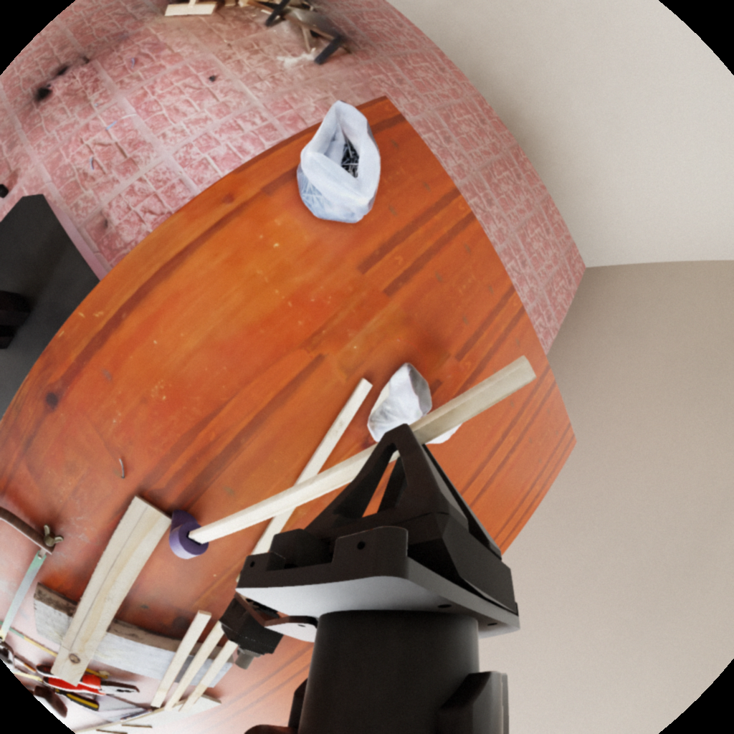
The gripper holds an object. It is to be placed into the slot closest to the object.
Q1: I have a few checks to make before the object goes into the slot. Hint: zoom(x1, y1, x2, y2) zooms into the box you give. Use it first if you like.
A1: zoom(160, 500, 260, 600)
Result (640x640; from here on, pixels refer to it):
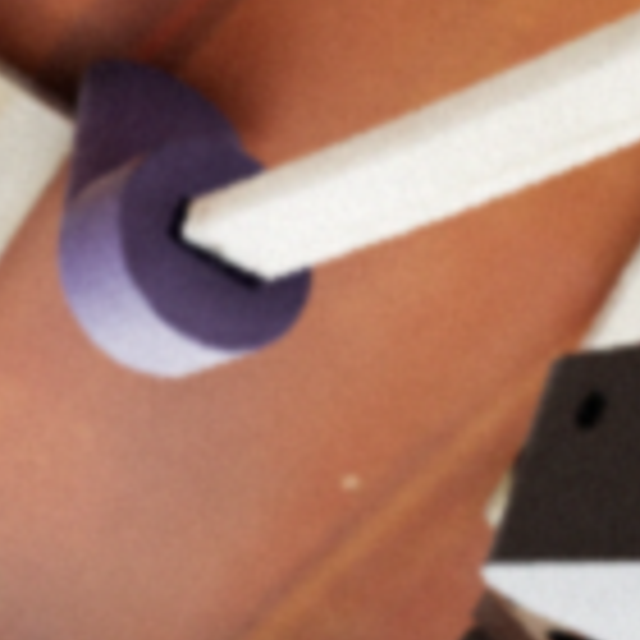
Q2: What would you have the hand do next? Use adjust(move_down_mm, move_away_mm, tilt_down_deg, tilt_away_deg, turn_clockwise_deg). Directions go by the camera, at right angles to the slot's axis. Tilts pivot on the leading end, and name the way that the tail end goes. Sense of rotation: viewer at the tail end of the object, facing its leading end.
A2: adjust(-0.3, 0.4, -1, 0, 7)
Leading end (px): [228, 241]
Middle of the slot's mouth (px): [218, 244]
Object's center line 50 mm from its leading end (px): [397, 173]
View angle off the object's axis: 30°
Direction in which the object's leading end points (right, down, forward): [-0.79, 0.52, 0.31]
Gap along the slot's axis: 4 mm
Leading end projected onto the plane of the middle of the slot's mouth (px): [217, 246]
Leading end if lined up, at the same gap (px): [229, 238]
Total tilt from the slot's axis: 1°
